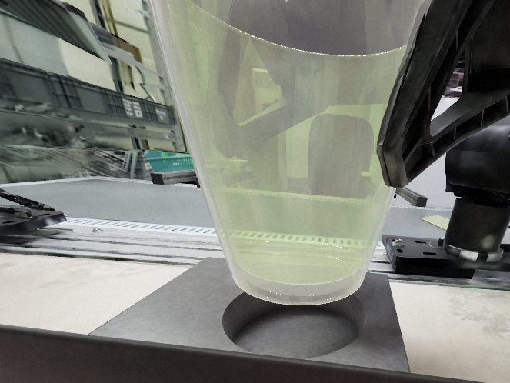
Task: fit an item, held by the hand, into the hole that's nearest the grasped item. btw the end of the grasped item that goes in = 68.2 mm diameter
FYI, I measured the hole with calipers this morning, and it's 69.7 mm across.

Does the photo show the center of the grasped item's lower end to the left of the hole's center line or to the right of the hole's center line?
right
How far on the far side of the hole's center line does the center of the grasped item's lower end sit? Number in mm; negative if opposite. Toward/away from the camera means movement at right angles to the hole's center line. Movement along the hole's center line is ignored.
5.2
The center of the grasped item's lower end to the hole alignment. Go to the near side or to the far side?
near side
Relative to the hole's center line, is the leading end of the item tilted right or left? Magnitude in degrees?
1° left
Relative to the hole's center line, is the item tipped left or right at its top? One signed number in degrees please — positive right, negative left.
1
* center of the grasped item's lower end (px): [301, 274]
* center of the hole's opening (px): [298, 309]
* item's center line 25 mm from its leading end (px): [302, 222]
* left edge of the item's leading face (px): [235, 272]
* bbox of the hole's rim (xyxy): [222, 279, 366, 359]
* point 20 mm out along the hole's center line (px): [297, 273]
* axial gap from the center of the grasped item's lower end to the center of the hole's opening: 17.5 mm
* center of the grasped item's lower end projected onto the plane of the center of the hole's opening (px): [301, 304]
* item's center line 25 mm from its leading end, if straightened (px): [300, 222]
